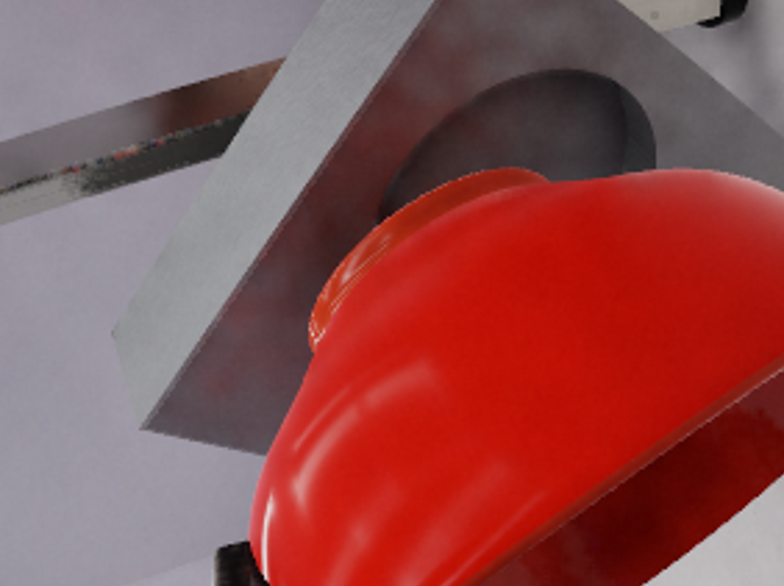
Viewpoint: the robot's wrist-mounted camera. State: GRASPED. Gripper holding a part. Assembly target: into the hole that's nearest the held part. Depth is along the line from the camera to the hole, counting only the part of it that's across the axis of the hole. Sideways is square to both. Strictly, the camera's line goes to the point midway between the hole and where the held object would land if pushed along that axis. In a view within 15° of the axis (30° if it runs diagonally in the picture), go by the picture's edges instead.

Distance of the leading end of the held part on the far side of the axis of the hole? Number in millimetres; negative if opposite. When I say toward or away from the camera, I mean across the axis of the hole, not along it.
-15
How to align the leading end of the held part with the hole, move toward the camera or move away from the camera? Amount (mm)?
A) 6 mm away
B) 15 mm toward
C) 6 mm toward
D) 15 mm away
D
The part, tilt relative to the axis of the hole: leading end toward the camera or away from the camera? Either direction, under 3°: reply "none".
toward
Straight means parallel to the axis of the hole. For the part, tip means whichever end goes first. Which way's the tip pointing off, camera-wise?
Toward the camera.
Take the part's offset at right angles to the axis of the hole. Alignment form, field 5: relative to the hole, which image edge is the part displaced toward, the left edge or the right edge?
Left edge
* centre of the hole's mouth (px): (522, 216)
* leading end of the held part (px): (435, 272)
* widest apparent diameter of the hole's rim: 325 px
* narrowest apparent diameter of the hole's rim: 224 px
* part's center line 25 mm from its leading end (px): (517, 385)
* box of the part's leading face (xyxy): [305, 163, 553, 366]
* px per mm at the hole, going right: 5.3
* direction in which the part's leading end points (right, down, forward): [-0.48, -0.70, 0.53]
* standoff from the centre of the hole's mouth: 12 mm
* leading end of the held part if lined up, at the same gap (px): (553, 252)
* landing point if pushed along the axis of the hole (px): (407, 233)
